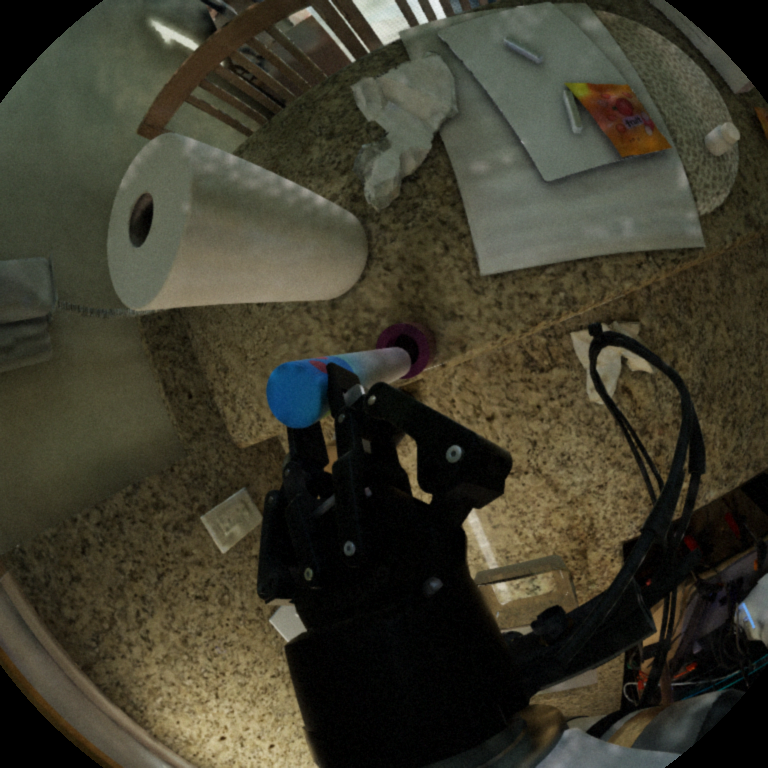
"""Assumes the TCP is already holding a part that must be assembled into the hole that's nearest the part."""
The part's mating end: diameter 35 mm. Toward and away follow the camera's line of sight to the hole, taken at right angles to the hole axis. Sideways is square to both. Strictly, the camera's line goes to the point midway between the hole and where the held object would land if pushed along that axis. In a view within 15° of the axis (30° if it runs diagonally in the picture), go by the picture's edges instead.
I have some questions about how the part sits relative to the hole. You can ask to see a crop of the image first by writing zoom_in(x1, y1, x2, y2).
zoom_in(320, 300, 440, 420)
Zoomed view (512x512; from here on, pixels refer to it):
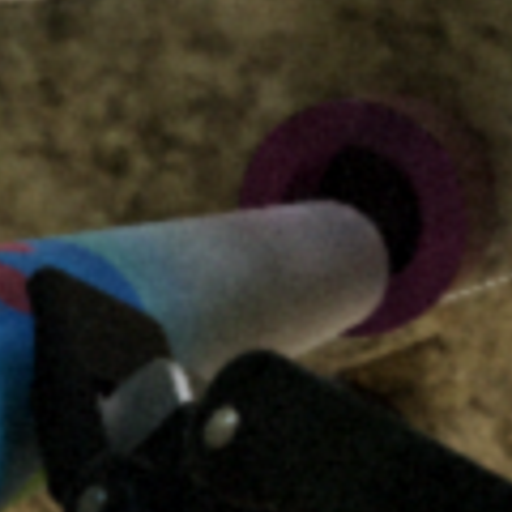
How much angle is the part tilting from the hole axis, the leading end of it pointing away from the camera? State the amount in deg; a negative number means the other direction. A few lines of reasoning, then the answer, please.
If it were straight, the part would be seen about 20° from end-on
It's seen about 15° from end-on
Its rear end leans 20 - 15 = 5° toward the camera, so its leading end points away from the camera
=> 5
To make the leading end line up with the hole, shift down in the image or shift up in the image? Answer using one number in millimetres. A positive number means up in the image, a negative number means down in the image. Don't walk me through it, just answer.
8.4
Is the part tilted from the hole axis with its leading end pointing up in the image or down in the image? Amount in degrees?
Down, 2 degrees
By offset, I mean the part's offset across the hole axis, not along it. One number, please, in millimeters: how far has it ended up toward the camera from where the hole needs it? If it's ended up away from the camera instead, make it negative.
-7.6 mm
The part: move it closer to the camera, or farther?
Closer
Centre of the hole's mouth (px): x=349, y=220
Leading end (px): x=326, y=266
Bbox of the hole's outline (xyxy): [279, 145, 421, 293]
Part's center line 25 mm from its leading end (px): x=301, y=275
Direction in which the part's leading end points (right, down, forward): [0.28, -0.15, 0.95]
